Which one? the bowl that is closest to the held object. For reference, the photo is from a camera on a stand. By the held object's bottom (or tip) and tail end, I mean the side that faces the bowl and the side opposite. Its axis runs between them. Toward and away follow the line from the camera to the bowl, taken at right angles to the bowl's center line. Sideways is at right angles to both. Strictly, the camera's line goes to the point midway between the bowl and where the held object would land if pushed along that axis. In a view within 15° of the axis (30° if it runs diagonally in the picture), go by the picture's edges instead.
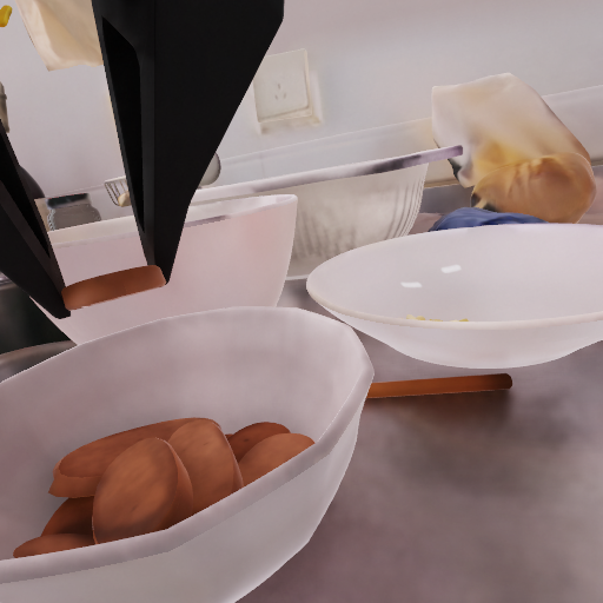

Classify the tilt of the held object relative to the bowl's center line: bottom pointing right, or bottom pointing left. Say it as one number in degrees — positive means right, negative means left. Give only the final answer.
1
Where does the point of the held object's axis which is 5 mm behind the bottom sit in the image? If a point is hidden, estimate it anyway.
(110, 280)
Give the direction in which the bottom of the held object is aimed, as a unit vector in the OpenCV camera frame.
[0.25, 0.96, 0.12]
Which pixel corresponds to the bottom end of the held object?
(116, 298)
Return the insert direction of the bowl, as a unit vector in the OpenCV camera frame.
[0.15, 0.94, 0.30]
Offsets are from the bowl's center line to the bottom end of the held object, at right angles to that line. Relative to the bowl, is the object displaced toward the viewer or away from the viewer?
Away from the viewer
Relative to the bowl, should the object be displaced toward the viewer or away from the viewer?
Toward the viewer
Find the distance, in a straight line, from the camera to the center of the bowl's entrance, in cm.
12.1 cm
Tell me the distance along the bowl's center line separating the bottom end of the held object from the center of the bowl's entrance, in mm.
24 mm
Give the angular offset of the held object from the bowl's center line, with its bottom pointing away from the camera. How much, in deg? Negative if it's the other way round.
-12
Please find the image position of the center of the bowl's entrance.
(163, 376)
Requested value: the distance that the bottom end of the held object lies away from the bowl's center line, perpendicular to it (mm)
7 mm
